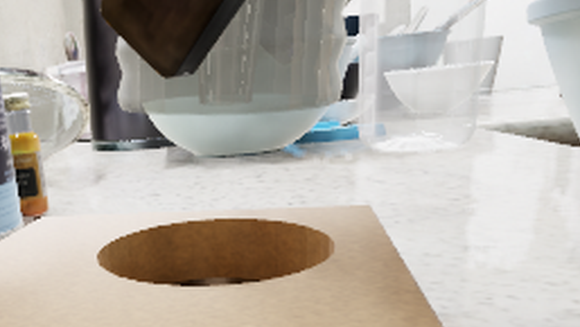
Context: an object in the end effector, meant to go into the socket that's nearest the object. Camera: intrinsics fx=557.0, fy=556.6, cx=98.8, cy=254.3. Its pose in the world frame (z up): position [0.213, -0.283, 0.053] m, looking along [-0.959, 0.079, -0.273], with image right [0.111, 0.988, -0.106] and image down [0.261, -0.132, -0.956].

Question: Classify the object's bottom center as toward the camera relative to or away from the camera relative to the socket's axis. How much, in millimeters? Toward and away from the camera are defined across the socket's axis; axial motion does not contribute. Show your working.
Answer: Bottom at (224,104), socket at (211,245)
Gap along the axis ≈ 29.4 mm
Pushed straight in, it lands at (230,227)
Its miss has a component of 17.8 px away from the camera
Scale that way ≈ 1.1 px/mm
Offset = 17.8 / 1.1 = 16.2 mm
=> Away, 16.2 mm

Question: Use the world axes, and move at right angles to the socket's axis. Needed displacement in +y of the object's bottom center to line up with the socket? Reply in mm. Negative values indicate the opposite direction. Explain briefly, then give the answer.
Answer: Move right ≈ -4.5 mm, along [0.30, 0.95, 0.00]
Move away from the camera ≈ -16.1 mm, along [-0.95, 0.30, 0.00]
y: -4.5 × 0.95 + -16.1 × 0.3 = -9.1 mm
=> -9.1

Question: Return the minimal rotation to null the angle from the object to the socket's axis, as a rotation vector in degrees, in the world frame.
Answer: [3, -4, 0]

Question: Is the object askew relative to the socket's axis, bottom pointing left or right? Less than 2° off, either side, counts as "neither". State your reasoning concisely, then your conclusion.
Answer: Bottom at (224,104)
10 mm back along its center line: (225,58)
If it were straight, that would be at (222,58)
The difference has a component of 3.0 px right
At about 4.57 px/mm, that's 3.0 / 4.57 = 0.7 mm
Its tail end leans asin(0.7 / 10) = 4° that way, so its bottom points left
=> Left

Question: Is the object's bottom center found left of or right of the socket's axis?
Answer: Right

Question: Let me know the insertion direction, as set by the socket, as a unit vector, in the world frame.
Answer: [0.00, 0.00, -1.00]

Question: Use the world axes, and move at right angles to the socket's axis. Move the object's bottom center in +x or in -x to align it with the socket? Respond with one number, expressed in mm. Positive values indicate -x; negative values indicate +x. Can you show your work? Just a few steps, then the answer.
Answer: Move right ≈ -4.5 mm, along [0.30, 0.95, 0.00]
Move away from the camera ≈ -16.1 mm, along [-0.95, 0.30, 0.00]
x: -4.5 × 0.3 + -16.1 × -0.95 = 13.9 mm
=> -13.9

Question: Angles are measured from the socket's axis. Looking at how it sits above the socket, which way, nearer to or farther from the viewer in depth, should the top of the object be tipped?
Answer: Away from the viewer

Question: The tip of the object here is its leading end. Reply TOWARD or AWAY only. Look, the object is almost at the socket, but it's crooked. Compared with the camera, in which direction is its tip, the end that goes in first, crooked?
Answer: AWAY

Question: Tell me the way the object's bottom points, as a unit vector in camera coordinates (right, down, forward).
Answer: [0.05, 0.94, 0.33]

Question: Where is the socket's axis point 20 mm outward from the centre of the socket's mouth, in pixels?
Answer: (206,154)

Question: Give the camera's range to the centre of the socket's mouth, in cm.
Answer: 12.5 cm
